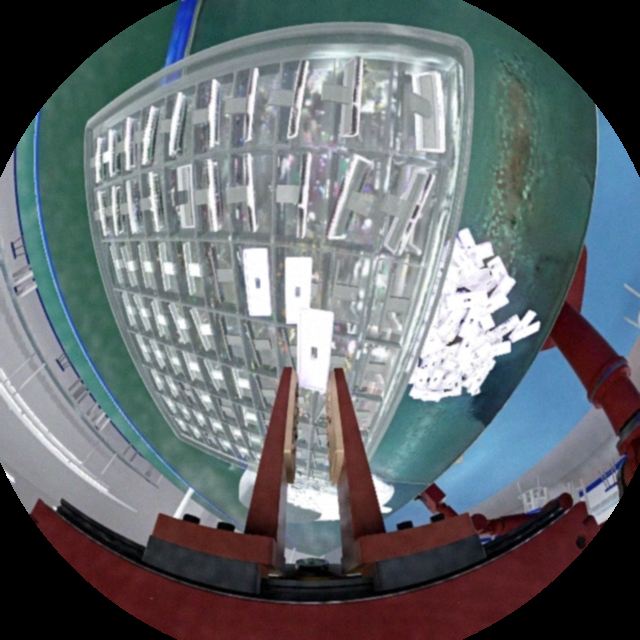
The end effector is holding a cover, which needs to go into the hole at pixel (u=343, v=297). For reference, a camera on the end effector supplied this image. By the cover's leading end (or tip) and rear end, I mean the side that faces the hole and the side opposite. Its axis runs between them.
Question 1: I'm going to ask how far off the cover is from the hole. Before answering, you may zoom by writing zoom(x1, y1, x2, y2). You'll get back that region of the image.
zoom(210, 190, 430, 410)
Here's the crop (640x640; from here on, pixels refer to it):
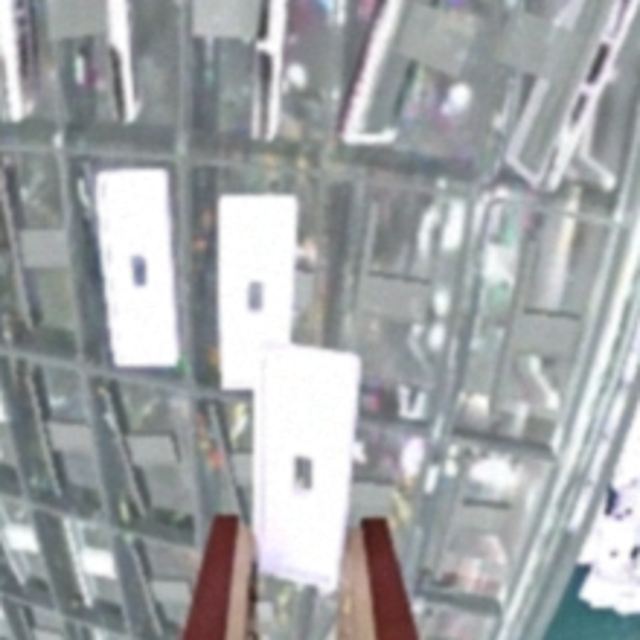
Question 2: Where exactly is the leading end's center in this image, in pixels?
(305, 469)
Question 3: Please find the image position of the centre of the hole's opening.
(389, 314)
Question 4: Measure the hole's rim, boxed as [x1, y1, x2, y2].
[316, 178, 476, 431]
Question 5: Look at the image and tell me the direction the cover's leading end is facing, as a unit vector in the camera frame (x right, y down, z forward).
[0.25, -0.48, 0.84]
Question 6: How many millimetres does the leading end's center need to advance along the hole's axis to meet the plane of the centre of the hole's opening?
30.9 mm
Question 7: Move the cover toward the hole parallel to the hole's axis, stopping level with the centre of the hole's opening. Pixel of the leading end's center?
(353, 353)
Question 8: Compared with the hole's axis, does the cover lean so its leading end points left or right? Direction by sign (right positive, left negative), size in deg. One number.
+0.8
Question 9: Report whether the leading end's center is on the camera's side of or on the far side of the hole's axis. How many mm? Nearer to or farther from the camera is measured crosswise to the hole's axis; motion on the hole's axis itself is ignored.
9.1 mm to the far side
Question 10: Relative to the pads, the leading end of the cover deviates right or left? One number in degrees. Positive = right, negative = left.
+15.6
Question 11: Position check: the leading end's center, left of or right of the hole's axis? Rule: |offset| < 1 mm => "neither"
left
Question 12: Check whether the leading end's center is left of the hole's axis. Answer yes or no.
yes
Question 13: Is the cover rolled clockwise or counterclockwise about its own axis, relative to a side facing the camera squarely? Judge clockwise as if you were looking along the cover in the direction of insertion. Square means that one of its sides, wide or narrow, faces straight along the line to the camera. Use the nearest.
counterclockwise
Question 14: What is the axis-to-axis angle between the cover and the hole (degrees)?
1.6
